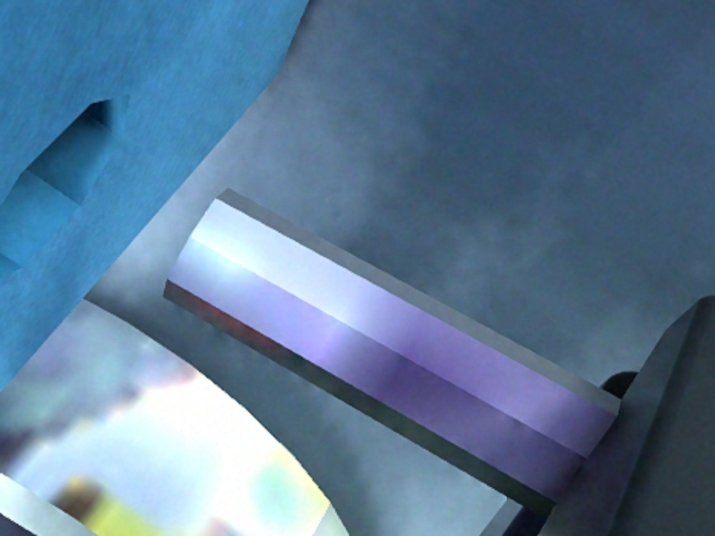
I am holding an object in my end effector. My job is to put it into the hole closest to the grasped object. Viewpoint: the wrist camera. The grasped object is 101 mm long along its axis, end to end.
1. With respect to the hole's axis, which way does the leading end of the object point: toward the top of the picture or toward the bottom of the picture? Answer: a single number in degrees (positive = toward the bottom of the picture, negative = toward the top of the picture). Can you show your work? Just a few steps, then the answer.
Leading end at (195, 241)
20 mm back along its center line: (548, 439)
If it were straight, that would be at (528, 472)
The difference has a component of 38.7 px toward the top of the picture
At about 19.56 px/mm, that's 38.7 / 19.56 = 2.0 mm
Its back end leans asin(2.0 / 20) = 6° that way, so its leading end points toward the bottom of the picture
So: 6

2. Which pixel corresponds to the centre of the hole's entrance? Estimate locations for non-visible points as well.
(54, 191)

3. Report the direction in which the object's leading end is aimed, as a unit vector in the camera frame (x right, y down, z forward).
[-0.85, -0.49, -0.19]

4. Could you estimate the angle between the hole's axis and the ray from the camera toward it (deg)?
76

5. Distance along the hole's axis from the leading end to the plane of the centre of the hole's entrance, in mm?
6.2 mm

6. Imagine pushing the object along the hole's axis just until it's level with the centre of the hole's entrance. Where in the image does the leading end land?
(80, 161)
